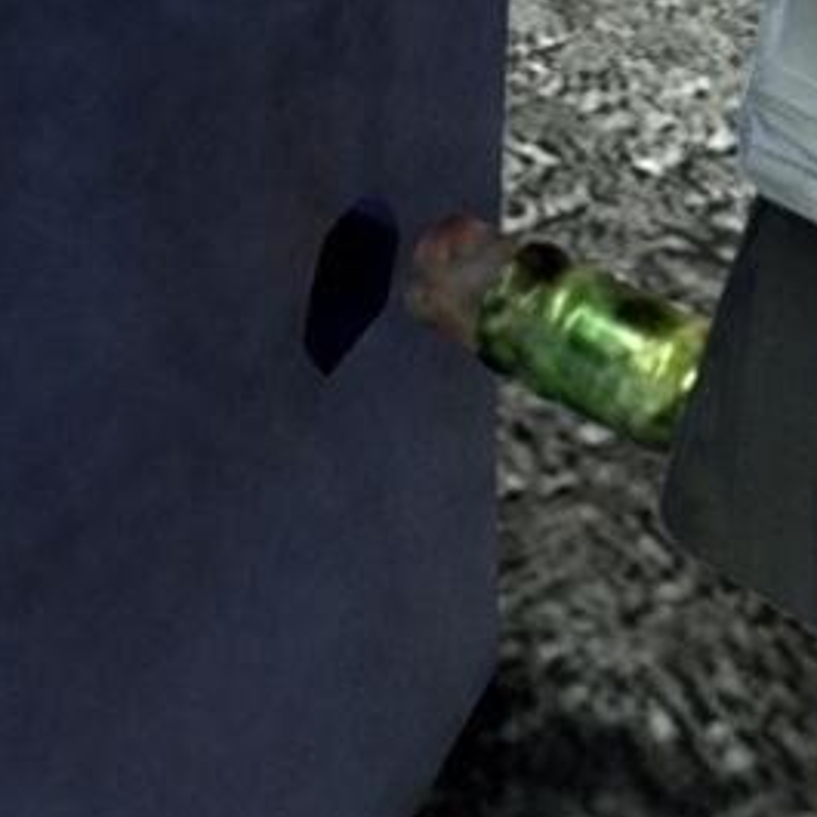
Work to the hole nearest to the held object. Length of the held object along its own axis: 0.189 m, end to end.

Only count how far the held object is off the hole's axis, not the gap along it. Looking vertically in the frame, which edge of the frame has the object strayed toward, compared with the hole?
The top edge
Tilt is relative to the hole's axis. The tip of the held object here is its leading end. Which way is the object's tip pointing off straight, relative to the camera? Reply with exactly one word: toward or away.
away
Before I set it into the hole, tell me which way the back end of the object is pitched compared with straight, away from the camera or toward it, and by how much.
Toward the camera by 7°
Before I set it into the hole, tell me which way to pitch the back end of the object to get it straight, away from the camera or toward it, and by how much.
Away from the camera by 7°
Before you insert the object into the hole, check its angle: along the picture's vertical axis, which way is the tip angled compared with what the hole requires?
Up
